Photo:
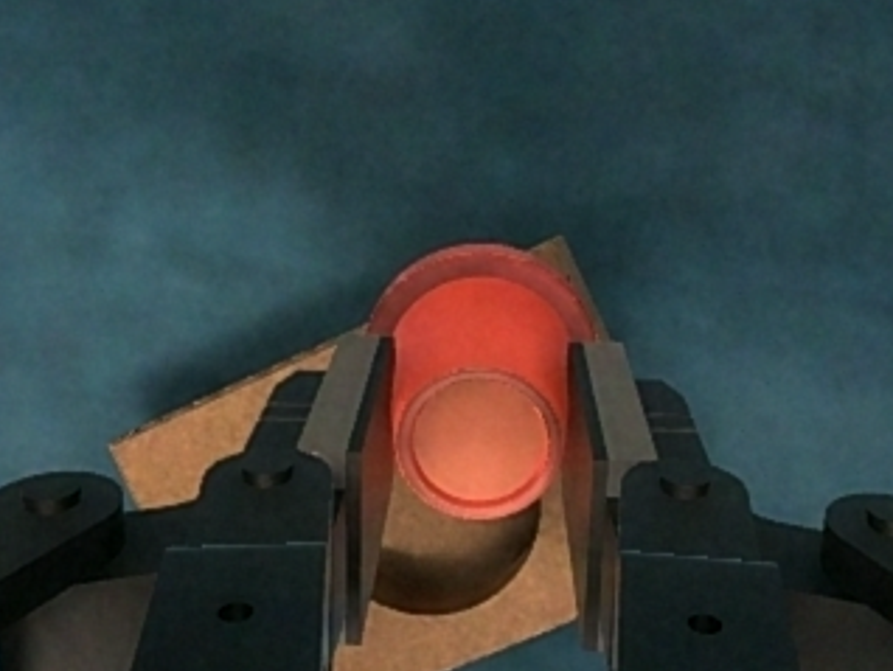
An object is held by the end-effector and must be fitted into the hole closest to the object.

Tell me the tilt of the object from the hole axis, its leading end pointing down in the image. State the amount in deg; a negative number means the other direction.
-11
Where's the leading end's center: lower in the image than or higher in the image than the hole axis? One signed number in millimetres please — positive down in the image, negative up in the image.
-24
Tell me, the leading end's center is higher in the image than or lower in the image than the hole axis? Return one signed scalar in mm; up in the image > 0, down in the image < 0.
+24
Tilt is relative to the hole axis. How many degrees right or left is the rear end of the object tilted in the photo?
8° right.
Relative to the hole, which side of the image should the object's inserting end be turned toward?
Right
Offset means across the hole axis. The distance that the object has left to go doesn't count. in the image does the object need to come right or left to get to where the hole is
left
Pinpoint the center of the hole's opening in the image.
(423, 500)
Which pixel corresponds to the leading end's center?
(481, 353)
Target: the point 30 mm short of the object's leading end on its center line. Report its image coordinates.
(479, 442)
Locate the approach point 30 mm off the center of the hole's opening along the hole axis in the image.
(377, 569)
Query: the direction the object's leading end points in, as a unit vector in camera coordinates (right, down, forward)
[-0.02, -0.25, 0.97]
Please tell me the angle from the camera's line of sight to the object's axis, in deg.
21°
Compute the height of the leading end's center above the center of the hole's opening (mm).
6 mm
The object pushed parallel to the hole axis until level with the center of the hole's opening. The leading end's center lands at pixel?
(487, 346)
